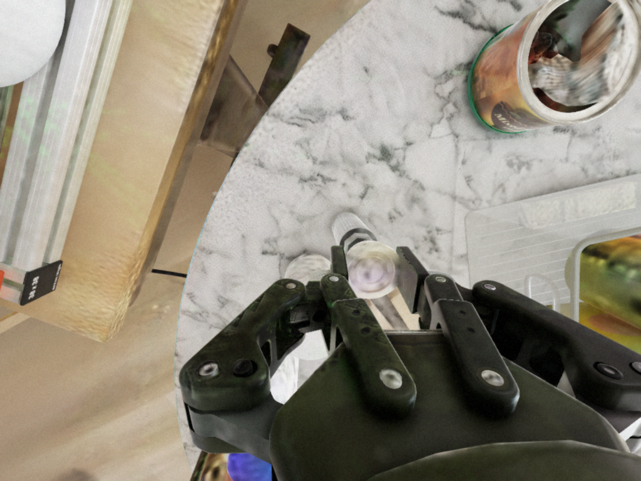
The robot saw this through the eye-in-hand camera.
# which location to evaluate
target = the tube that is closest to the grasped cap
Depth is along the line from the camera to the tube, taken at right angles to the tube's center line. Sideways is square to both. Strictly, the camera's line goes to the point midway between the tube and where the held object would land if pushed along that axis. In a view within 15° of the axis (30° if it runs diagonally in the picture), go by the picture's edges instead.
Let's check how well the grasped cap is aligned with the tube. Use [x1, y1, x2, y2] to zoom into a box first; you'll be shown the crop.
[320, 190, 420, 290]
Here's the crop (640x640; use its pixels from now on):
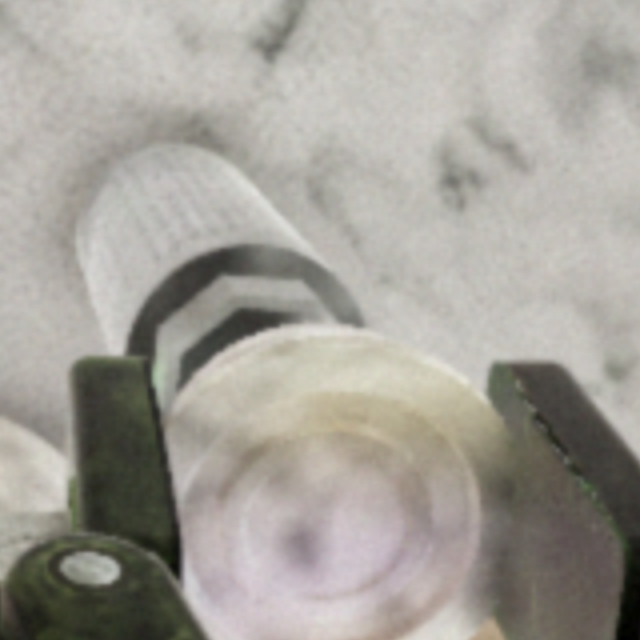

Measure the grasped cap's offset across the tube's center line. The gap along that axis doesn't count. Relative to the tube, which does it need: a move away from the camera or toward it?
away

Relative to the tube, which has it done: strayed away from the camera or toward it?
toward

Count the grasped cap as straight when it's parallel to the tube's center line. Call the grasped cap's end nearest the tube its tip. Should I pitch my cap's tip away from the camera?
Yes.

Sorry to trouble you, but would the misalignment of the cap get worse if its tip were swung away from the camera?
No

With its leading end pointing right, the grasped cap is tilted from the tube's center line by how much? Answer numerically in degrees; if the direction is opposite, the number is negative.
7.1

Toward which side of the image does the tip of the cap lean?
Right

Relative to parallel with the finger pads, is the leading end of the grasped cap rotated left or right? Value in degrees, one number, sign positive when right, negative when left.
1.8
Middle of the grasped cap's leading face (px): [307, 461]
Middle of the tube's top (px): [265, 396]
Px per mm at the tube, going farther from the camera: 8.8
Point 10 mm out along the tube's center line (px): [282, 425]
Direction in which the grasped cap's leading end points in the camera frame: [0.02, -0.39, 0.92]
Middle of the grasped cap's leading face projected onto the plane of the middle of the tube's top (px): [260, 382]
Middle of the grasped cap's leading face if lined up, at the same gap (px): [313, 477]
